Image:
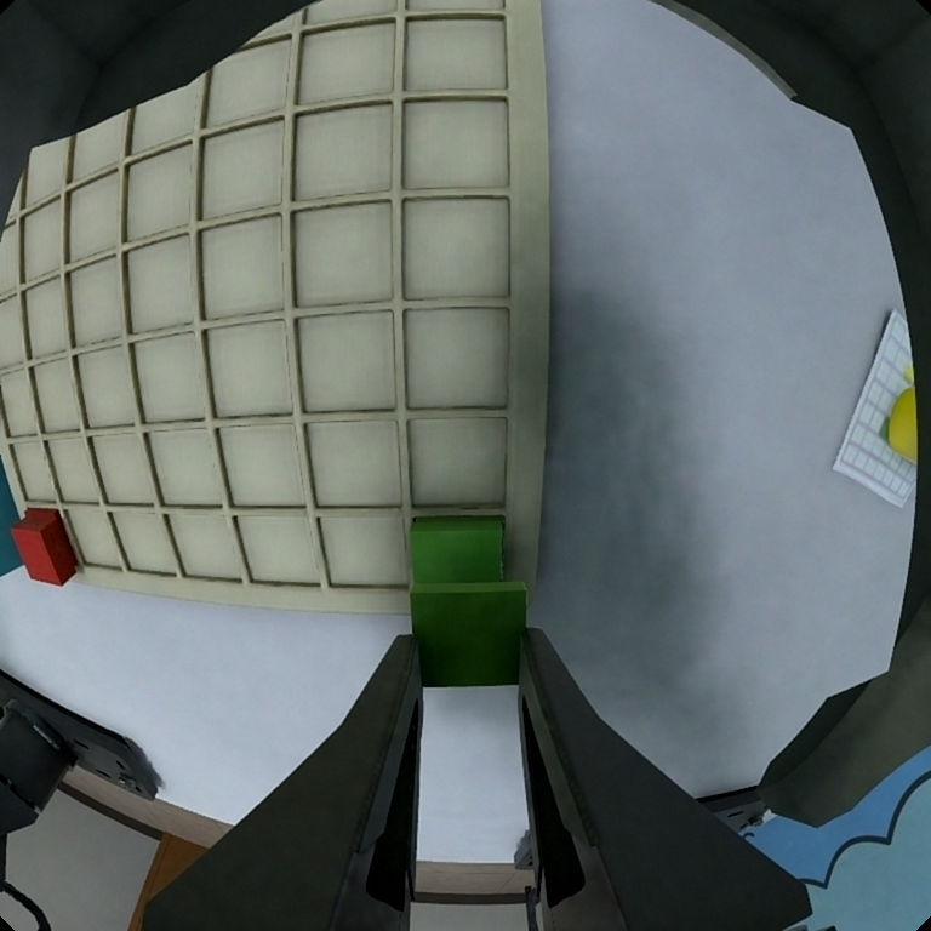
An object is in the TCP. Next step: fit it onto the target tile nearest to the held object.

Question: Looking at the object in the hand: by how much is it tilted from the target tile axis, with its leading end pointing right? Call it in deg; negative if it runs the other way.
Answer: 0.0
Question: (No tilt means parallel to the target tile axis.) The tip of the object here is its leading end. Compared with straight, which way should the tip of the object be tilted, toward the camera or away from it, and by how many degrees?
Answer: Toward the camera, 13.5°
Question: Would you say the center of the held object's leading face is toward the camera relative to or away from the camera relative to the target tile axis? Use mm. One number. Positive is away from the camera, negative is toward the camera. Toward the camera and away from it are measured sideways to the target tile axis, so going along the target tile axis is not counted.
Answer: 0
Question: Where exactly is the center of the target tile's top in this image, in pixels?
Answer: (456, 569)
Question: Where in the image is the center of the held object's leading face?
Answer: (468, 631)
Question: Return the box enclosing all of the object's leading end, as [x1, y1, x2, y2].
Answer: [411, 580, 523, 675]
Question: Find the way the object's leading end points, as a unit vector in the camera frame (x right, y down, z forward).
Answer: [-0.01, -0.13, 0.99]
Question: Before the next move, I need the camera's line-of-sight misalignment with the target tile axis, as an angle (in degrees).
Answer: 34.6
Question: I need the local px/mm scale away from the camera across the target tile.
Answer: 2.9
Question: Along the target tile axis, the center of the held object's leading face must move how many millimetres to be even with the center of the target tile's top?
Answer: 26 mm
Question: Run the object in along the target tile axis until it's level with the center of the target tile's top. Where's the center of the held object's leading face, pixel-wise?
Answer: (466, 569)
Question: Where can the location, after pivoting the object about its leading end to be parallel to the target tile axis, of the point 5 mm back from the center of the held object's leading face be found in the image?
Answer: (469, 646)
